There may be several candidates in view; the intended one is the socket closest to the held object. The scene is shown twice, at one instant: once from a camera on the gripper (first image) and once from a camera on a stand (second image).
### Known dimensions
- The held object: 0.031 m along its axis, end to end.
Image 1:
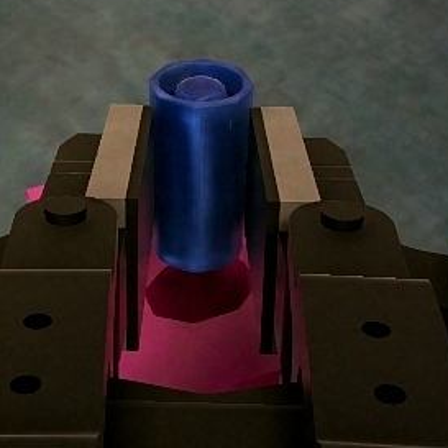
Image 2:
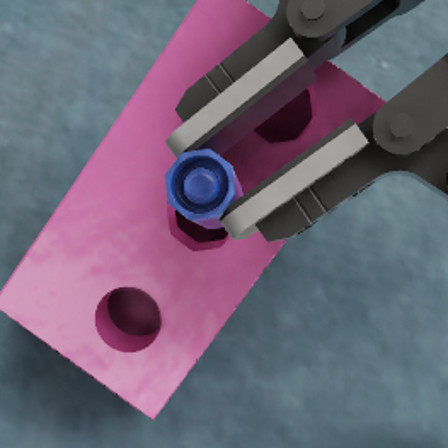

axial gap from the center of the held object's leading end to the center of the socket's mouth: 13.2 mm
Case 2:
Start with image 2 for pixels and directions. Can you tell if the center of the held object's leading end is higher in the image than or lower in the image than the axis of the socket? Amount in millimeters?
5.5 mm higher
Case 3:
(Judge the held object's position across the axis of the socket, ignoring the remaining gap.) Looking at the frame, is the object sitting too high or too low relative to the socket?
Too high
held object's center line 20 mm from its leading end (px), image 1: (199,143)
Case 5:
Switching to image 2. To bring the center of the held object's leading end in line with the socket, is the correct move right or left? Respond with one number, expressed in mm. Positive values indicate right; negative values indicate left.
-4.5
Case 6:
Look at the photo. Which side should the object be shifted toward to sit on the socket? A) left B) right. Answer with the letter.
A
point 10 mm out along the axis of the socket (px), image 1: (190,240)
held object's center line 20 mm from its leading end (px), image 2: (205,190)
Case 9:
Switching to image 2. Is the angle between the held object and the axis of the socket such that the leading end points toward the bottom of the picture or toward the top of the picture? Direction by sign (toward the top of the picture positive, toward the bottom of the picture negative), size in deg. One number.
-11
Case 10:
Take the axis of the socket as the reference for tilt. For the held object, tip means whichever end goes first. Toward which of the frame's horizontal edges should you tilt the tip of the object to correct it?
Toward the top edge
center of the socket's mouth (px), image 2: (202,215)
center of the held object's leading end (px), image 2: (215,200)
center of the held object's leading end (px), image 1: (197,245)
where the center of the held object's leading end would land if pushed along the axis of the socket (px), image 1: (209,308)
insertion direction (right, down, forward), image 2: [0.09, -0.12, 0.99]
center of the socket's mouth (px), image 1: (199,287)
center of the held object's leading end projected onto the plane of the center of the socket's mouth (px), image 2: (217,196)
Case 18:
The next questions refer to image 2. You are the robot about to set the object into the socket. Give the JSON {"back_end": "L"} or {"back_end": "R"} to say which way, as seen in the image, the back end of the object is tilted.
{"back_end": "L"}
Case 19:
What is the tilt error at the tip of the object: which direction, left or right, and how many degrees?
Right, 3°
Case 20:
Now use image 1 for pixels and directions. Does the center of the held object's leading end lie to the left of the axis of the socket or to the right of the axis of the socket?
right
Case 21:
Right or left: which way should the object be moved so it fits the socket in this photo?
left
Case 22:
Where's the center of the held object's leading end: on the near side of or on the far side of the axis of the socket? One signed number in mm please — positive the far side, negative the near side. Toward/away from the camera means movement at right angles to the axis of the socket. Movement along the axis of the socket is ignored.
-7.0
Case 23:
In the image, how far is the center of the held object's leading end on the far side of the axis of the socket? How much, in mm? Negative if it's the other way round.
-7.0
